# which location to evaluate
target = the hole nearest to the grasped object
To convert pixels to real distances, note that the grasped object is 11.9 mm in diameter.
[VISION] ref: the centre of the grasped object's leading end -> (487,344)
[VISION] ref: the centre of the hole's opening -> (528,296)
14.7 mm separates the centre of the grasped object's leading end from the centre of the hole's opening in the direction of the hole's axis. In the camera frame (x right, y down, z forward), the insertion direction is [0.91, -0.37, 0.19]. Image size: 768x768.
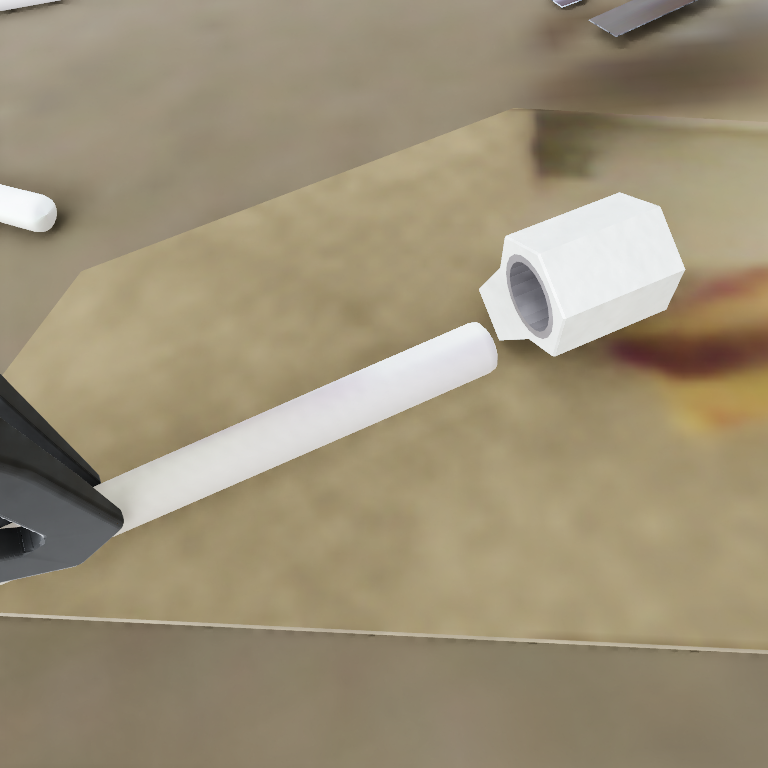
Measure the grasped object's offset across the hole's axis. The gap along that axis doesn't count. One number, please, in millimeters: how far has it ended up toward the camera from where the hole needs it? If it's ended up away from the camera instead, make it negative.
+4.4 mm
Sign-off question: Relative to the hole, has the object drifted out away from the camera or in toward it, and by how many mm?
In toward the camera, 4.4 mm
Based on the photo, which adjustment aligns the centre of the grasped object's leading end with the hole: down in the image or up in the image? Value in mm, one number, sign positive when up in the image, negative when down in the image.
+6.3
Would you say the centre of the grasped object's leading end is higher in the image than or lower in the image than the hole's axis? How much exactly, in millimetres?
6.3 mm lower
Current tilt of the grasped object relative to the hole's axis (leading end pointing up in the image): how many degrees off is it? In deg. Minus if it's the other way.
+1
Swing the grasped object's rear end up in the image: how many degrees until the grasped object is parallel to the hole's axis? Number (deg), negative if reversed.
+1
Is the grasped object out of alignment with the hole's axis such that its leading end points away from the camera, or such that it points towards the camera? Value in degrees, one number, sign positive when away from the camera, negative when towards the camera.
0
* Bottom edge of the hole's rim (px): (542,331)
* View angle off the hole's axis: 67°
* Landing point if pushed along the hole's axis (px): (546,320)
